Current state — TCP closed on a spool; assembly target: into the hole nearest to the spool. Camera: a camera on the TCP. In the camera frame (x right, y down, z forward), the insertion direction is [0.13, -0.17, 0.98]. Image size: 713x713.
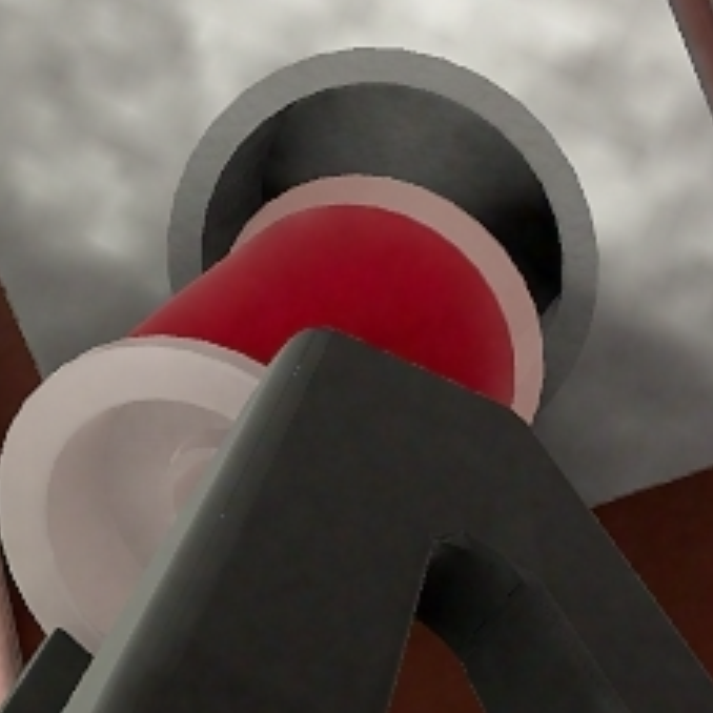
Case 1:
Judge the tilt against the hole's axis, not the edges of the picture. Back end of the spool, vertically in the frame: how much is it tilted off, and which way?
7°, down

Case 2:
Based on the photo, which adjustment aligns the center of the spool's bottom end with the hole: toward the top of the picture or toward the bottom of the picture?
up

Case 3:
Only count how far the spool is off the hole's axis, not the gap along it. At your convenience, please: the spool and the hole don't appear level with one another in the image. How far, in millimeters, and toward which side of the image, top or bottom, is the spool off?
Toward the bottom, 3.5 mm

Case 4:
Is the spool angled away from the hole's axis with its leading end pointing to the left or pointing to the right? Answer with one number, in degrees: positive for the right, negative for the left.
11

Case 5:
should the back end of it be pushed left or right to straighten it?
right

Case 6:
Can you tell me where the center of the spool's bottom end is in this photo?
(381, 336)

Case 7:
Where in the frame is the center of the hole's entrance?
(379, 263)

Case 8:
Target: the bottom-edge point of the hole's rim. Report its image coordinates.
(381, 439)

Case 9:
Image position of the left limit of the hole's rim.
(200, 257)

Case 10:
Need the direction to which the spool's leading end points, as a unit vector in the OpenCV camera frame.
[0.32, -0.28, 0.91]

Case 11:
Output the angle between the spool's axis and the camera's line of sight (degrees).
33°

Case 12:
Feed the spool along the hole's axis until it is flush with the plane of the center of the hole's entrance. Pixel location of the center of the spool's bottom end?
(394, 314)
